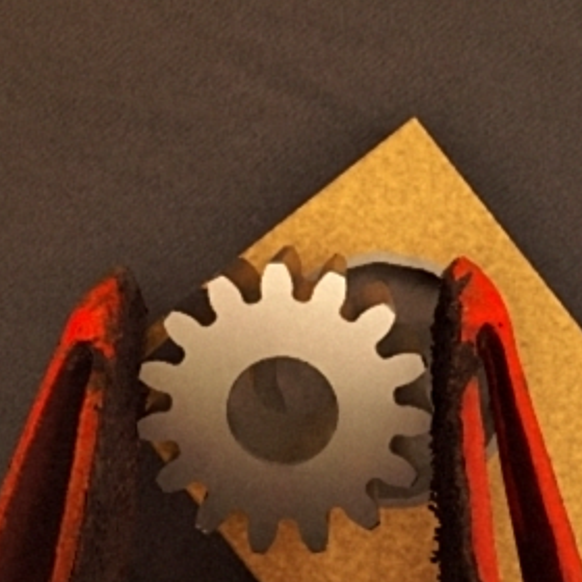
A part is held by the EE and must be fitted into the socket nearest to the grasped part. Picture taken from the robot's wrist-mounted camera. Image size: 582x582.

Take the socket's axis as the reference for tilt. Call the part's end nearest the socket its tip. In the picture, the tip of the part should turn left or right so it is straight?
right

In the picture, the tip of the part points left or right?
left

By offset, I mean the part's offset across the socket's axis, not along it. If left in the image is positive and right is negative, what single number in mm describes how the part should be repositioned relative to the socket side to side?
-15 mm

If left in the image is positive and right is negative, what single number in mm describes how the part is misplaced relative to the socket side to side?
+15 mm

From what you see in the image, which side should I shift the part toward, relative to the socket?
The right

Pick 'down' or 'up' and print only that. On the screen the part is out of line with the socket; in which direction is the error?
up

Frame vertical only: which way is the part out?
Toward the top
